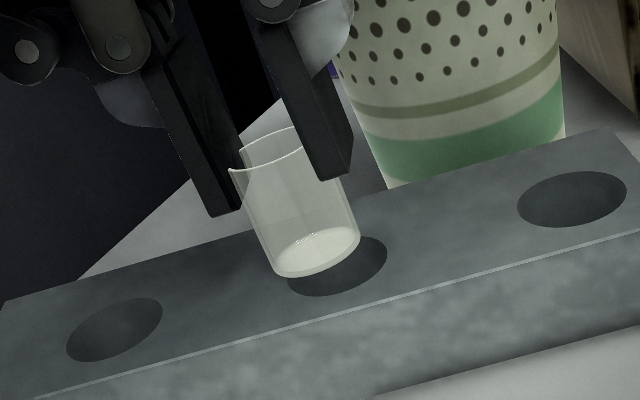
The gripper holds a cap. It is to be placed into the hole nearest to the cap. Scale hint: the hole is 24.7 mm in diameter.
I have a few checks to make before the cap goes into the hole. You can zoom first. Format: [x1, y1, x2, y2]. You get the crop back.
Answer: [220, 110, 430, 320]
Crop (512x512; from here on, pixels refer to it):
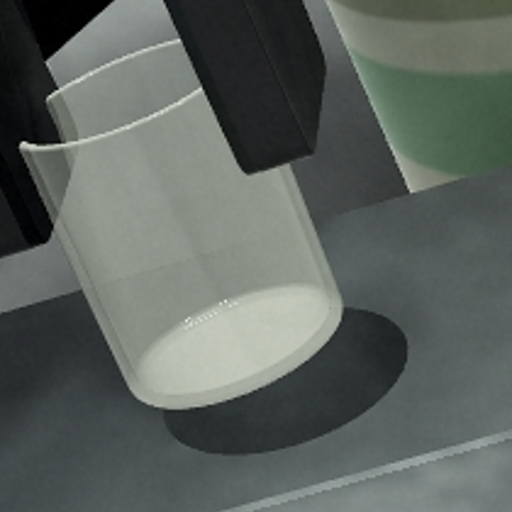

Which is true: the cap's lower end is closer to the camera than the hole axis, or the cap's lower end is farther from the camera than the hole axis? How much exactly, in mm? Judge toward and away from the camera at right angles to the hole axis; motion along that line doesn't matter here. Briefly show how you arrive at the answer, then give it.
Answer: Bottom at [238, 350], hole at [284, 378]
Gap along the axis ≈ 2.0 mm
Pushed straight in, it lands at [244, 366]
Its miss has a component of 24.1 px farther from the camera
Scale that way ≈ 5.08 px/mm
Offset = 24.1 / 5.08 = 4.7 mm
Answer: farther, 4.7 mm

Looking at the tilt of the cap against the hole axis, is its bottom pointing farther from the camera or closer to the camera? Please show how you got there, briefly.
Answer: If it were straight, the cap would be seen about 61° from end-on
It's seen about 67° from end-on
Its top leans 67 - 61 = 6° farther from the camera, so its bottom points closer to the camera
Answer: closer

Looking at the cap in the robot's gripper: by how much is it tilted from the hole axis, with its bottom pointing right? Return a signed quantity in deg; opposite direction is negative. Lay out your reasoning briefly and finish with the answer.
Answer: Bottom at [238, 350]
20 mm back along its center line: [162, 172]
If it were straight, that would be at [176, 175]
The difference has a component of 12.3 px left
At about 10.53 px/mm, that's 12.3 / 10.53 = 1.2 mm
Its top leans asin(1.2 / 20) = 3° that way, so its bottom points right
Answer: 3

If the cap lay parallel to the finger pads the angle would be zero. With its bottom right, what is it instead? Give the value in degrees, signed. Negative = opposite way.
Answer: 0
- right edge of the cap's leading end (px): [345, 305]
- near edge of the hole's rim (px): [308, 441]
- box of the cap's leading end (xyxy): [132, 291, 346, 413]
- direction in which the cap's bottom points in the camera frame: [0.36, 0.87, 0.34]
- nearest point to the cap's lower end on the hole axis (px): [278, 361]
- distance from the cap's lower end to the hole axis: 5.8 mm
